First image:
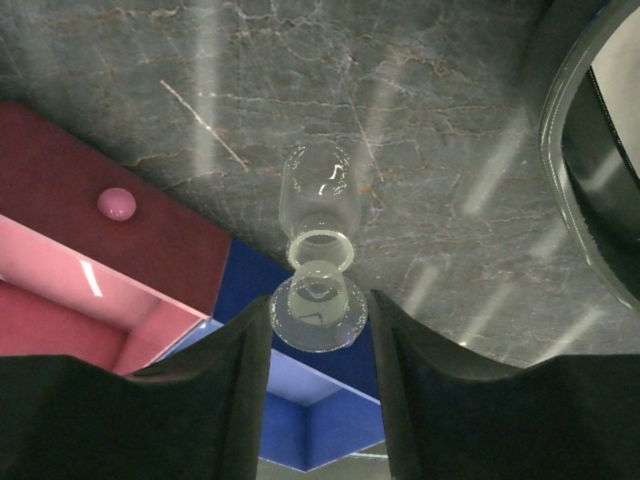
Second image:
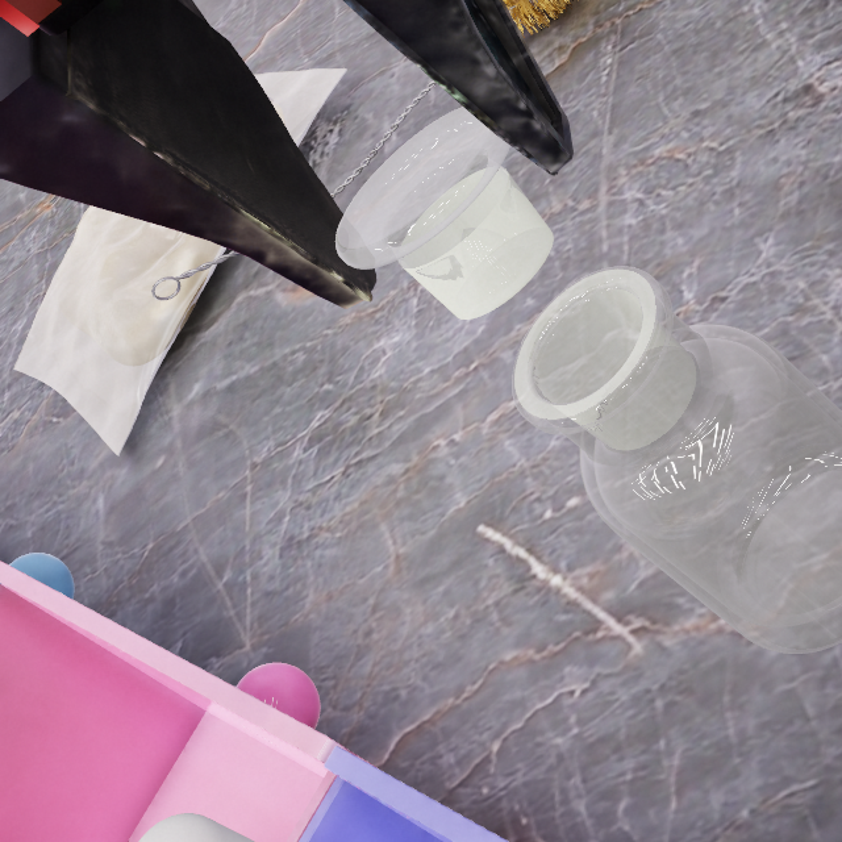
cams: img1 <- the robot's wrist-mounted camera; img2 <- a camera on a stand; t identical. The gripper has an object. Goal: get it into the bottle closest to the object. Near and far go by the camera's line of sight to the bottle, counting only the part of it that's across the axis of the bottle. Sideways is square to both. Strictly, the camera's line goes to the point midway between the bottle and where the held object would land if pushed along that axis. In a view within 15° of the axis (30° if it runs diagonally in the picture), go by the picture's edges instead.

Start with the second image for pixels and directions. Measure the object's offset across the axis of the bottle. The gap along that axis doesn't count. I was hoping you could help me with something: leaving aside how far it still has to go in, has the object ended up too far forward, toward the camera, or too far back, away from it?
back
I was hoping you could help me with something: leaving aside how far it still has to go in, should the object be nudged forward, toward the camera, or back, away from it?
forward
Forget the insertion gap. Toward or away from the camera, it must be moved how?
Toward the camera
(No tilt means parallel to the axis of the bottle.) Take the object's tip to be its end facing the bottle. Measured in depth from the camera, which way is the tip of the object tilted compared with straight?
Toward the camera
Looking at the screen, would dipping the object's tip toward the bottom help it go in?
No
